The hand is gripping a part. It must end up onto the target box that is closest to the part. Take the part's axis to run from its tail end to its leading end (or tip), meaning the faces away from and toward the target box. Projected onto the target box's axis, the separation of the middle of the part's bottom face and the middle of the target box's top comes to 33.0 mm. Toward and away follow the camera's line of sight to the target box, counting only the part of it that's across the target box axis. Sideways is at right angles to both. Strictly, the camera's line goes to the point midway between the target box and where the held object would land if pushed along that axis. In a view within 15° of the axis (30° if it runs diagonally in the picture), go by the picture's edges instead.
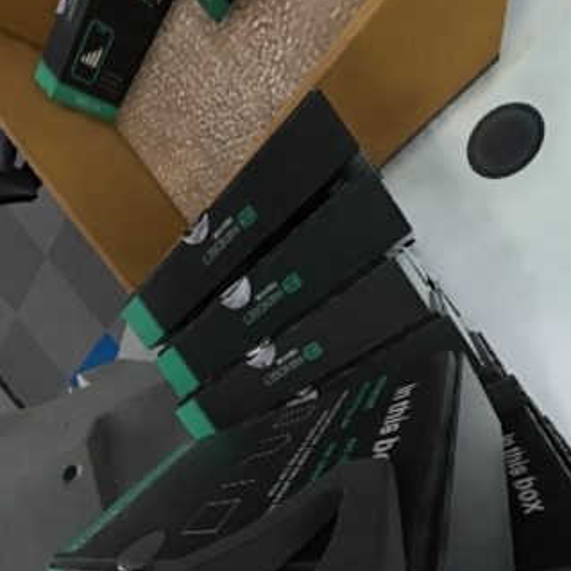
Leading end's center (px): (295, 435)
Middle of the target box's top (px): (317, 418)
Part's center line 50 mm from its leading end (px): (251, 495)
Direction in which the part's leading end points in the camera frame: [0.47, -0.41, 0.78]
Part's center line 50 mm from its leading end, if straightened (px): (260, 489)
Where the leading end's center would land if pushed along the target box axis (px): (311, 411)

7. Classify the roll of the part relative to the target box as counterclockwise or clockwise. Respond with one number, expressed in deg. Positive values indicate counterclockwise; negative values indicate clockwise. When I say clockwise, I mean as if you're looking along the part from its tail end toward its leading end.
-6

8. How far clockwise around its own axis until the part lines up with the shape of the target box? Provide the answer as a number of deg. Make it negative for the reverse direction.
-6

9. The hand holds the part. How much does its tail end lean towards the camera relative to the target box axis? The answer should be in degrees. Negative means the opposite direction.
-9

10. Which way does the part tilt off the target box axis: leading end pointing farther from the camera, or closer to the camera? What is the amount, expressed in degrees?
Closer, 9°

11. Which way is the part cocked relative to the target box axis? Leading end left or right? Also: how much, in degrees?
Right, 2°

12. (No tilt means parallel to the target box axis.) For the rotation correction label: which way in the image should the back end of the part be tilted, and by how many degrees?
Right, 2°
